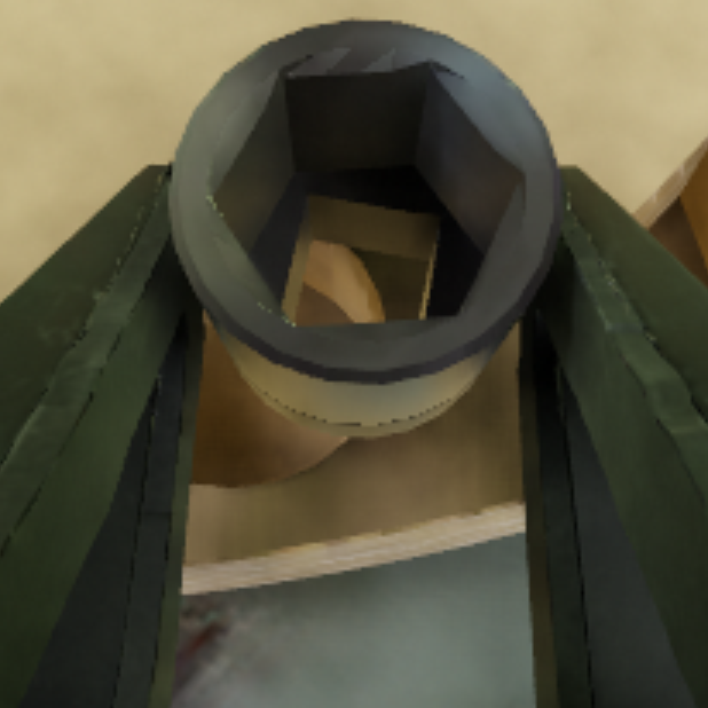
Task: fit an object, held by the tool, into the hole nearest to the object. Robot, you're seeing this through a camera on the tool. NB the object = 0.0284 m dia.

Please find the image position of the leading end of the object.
[359, 306]
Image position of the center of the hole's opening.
[229, 337]
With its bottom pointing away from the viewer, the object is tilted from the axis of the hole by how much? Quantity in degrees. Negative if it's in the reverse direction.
6
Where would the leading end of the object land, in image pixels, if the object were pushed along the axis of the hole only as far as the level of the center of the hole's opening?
[358, 319]
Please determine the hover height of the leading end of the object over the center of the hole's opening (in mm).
4 mm
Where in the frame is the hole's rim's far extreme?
[218, 199]
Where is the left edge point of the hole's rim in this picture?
[73, 345]
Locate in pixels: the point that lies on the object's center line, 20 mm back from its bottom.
[362, 255]
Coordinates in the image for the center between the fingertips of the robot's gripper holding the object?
[363, 220]
